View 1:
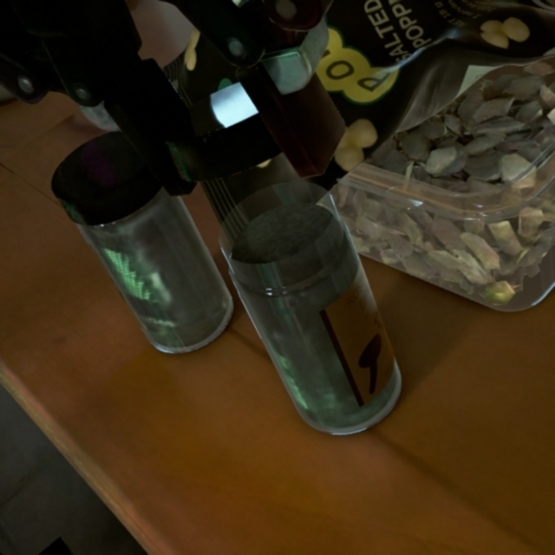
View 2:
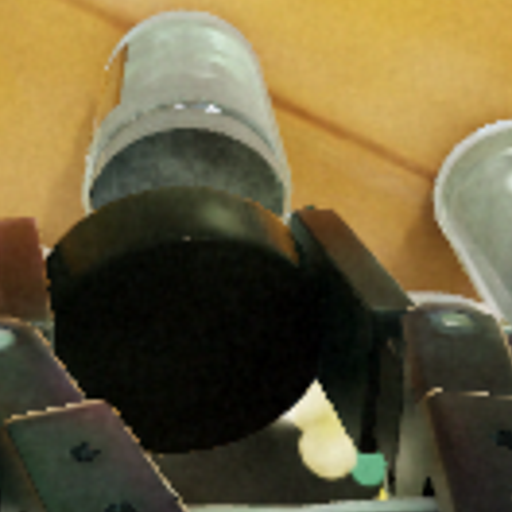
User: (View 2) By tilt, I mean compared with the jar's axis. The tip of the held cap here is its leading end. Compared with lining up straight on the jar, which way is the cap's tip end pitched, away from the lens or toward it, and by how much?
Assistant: Toward the lens, 12°

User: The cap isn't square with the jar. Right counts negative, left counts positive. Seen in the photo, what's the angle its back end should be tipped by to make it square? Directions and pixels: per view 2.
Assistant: 9°

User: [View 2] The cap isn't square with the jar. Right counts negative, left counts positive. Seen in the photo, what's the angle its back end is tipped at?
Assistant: -9°

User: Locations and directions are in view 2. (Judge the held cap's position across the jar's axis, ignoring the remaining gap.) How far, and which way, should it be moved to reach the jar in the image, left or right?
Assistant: 3.1 mm right

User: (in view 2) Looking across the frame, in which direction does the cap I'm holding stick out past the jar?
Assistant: To the left.

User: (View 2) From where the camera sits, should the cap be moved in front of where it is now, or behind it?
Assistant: behind

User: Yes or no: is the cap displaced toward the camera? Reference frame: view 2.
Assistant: Yes

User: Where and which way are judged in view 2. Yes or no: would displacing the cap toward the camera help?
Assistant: No
